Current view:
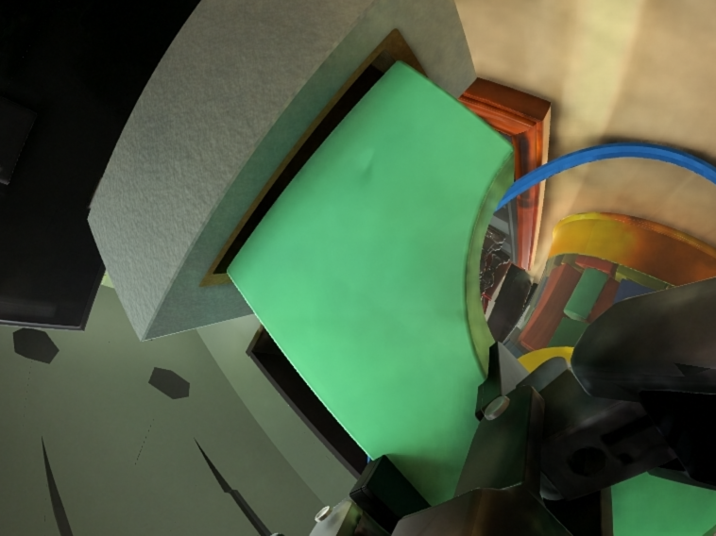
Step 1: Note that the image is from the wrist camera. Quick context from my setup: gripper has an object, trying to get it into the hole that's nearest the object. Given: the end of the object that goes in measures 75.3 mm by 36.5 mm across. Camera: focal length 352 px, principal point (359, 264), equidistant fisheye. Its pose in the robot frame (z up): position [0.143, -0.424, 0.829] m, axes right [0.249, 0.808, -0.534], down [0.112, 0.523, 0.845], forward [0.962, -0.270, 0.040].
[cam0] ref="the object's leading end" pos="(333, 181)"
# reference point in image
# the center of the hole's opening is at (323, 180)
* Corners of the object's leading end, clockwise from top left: (396, 55), (431, 110), (293, 267), (223, 270)
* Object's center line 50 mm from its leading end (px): (453, 307)
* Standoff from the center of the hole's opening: 0.002 m
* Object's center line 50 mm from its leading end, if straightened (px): (453, 307)
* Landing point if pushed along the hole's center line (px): (328, 176)
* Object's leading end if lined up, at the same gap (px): (328, 185)
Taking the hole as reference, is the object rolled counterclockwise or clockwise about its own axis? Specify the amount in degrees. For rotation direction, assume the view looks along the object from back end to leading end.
Clockwise, 1.4 degrees
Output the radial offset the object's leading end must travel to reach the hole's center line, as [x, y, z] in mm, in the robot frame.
[-0.5, -0.4, 1.7]
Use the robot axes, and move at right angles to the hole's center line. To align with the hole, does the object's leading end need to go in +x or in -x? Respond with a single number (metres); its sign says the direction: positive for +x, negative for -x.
0.000
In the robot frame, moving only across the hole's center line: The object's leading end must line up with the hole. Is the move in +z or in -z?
+z
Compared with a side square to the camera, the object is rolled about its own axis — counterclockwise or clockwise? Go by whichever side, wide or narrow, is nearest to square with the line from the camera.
Counterclockwise
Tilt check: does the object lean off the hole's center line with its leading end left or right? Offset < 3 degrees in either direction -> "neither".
neither
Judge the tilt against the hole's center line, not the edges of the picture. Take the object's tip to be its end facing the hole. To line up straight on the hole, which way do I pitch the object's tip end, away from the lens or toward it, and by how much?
Toward the lens, 1.6°
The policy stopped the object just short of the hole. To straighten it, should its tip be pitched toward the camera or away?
Its tip should be pitched toward the camera.
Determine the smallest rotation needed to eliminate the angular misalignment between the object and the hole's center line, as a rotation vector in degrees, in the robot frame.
[0, 0, -2]
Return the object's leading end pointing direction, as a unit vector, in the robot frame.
[0.03, -0.97, -0.25]
